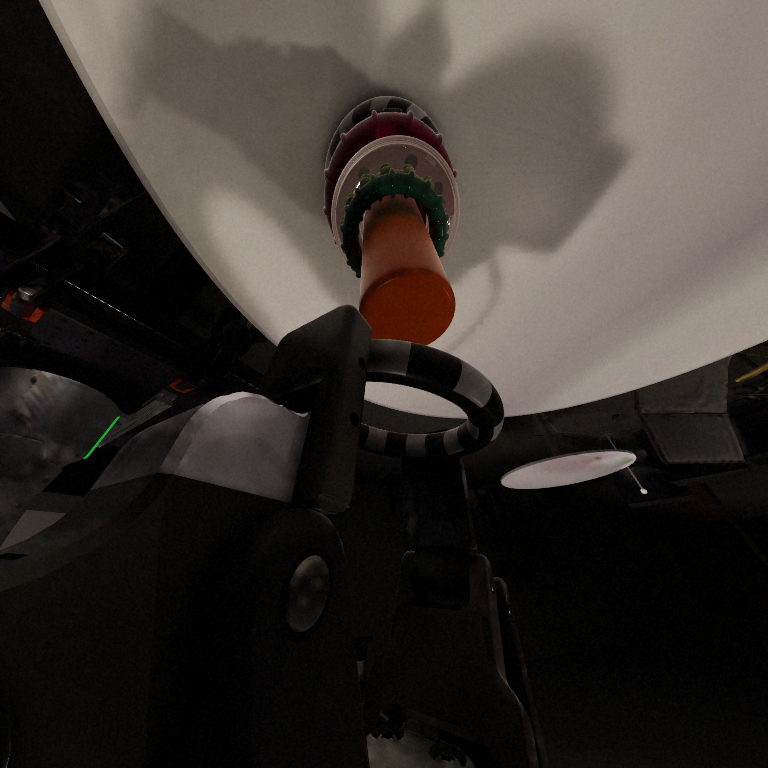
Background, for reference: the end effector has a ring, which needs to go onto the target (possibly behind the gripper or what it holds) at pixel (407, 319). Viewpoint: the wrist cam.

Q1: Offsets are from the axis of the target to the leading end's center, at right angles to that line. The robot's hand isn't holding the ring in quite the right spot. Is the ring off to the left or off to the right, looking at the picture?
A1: It's off to the left.
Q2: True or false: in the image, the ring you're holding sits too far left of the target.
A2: True
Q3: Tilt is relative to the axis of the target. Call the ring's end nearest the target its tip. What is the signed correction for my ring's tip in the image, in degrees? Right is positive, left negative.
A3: -13°
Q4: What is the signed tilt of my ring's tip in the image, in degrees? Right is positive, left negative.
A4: 13°
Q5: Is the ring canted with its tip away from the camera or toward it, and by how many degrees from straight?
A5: Tip toward the camera, 2°
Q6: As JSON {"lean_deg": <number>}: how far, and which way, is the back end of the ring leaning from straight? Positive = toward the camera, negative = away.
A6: {"lean_deg": -2}
